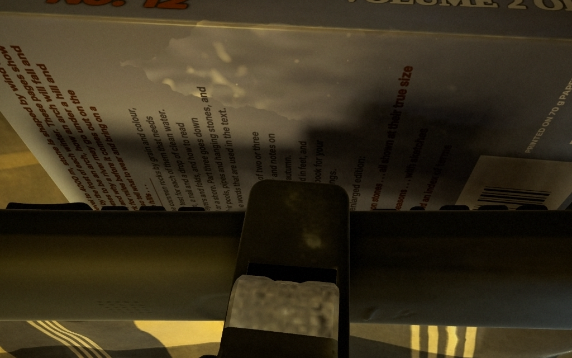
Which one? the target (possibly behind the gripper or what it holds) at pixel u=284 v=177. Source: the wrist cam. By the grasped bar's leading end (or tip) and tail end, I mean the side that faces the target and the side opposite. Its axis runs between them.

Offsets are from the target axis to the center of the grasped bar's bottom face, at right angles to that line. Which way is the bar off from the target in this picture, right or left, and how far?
Left, 2 mm

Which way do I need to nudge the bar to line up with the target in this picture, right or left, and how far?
Right, 2 mm

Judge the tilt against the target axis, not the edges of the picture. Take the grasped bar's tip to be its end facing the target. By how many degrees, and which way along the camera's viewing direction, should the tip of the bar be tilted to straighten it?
6° away from the camera

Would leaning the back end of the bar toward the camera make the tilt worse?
No

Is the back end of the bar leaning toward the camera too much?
No

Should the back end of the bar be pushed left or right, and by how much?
Left, 7°

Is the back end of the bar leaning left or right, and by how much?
Right, 7°

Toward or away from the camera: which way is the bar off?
Toward the camera

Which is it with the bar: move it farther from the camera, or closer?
Move it farther from the camera, 2 mm.
